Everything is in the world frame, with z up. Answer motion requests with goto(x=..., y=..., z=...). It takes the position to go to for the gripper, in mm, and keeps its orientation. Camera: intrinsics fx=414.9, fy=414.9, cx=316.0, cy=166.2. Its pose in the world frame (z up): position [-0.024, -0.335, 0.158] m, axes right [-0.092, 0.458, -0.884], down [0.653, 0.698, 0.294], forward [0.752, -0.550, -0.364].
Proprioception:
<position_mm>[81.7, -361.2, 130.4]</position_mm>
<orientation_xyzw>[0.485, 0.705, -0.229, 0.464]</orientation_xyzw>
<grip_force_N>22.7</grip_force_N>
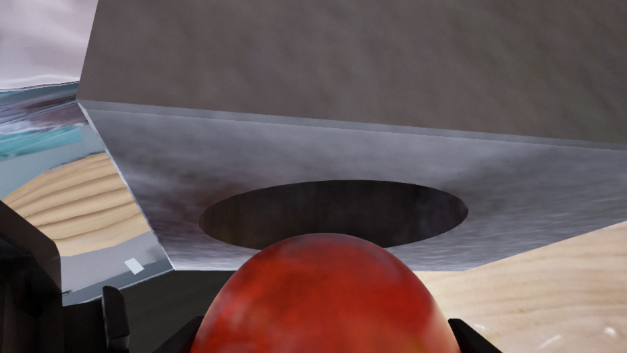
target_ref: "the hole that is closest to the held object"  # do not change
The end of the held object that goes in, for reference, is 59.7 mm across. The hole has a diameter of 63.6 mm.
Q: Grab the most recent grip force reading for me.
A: 22.7 N
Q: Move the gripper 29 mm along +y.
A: goto(x=81.7, y=-332.2, z=130.4)
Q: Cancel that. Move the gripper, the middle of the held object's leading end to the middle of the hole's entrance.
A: goto(x=83.0, y=-362.6, z=126.2)
